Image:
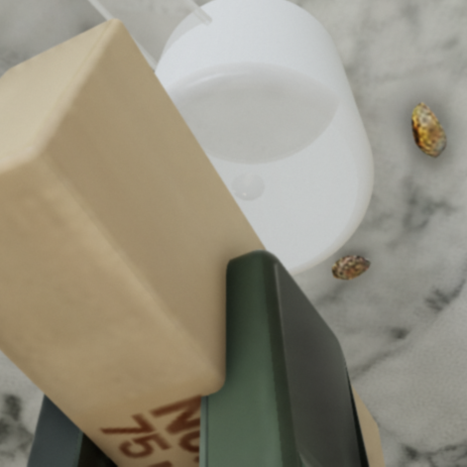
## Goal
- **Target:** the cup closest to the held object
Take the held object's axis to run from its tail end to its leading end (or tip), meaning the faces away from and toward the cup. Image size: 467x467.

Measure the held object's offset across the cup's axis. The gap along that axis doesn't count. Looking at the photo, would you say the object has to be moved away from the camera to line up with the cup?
Yes
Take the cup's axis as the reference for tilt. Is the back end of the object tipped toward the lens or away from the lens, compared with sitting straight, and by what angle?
Away from the lens, 4°
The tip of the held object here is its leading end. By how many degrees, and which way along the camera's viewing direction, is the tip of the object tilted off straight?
4° toward the camera
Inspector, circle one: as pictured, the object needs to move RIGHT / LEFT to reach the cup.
Right
